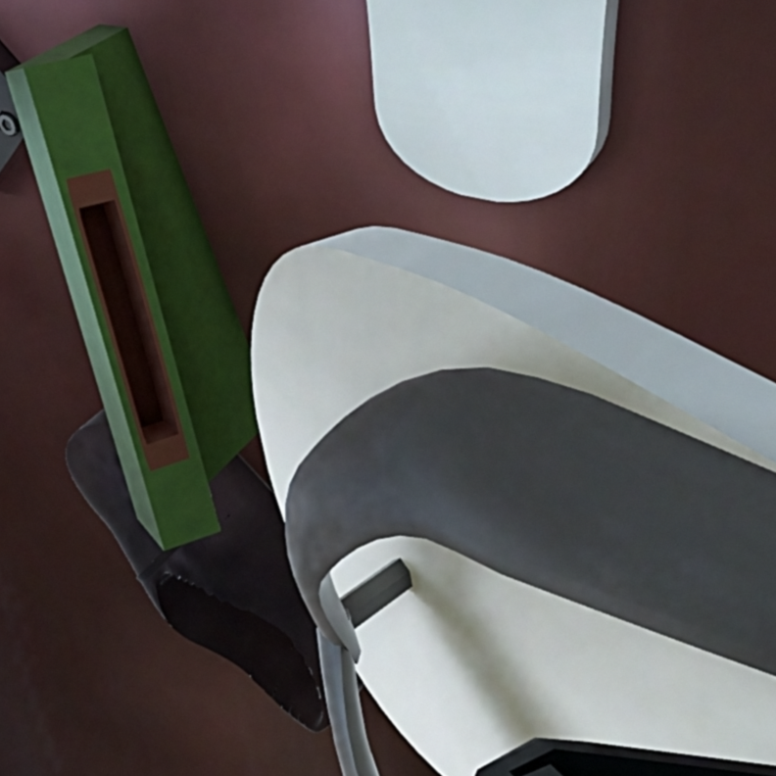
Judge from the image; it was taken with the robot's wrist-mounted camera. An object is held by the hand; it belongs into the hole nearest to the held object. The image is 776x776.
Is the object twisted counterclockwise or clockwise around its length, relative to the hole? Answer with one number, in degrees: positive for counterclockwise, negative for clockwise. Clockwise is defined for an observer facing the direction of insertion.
1

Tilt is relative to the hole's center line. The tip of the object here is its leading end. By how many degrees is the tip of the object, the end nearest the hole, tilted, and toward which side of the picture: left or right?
7° to the left

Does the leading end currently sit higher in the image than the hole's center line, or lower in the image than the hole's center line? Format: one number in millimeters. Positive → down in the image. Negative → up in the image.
-4

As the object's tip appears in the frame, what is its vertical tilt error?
Tip tilted up

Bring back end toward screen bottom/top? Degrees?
Toward screen top, 4°

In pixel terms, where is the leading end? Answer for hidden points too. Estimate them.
(287, 440)

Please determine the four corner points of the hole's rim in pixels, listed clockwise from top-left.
(78, 208), (115, 199), (180, 433), (145, 444)

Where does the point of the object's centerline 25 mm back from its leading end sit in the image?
(345, 476)

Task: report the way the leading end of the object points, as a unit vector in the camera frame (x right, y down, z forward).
[-0.51, -0.32, 0.80]

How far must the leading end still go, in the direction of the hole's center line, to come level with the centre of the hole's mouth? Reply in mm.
182 mm

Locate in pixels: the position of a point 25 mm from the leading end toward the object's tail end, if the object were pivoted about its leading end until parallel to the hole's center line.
(331, 470)

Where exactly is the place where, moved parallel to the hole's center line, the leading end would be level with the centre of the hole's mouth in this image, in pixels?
(103, 315)

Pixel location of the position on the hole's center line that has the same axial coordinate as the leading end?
(328, 453)
